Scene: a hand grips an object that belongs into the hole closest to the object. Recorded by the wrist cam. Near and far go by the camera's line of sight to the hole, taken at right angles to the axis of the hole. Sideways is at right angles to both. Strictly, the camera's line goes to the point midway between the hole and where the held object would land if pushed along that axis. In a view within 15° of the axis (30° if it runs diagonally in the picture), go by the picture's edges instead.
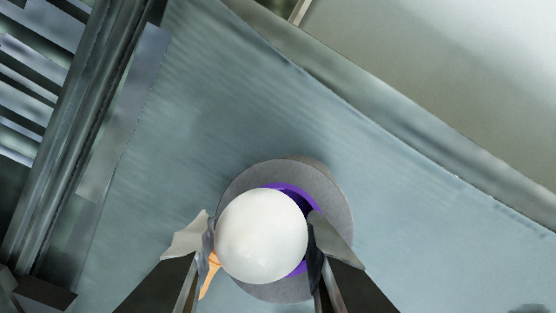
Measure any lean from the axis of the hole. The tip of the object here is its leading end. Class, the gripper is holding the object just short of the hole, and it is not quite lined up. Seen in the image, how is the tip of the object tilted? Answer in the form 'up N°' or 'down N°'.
up 2.8°

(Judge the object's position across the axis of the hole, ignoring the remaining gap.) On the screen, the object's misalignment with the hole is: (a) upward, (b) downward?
(a) upward

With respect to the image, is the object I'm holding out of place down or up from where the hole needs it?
up

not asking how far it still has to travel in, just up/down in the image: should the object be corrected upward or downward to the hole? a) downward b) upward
a

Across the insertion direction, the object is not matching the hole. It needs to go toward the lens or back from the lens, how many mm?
Toward the lens, 2 mm.

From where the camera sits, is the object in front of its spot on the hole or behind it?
behind

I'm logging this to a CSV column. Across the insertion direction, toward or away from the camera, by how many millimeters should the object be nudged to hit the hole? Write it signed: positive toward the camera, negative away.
2
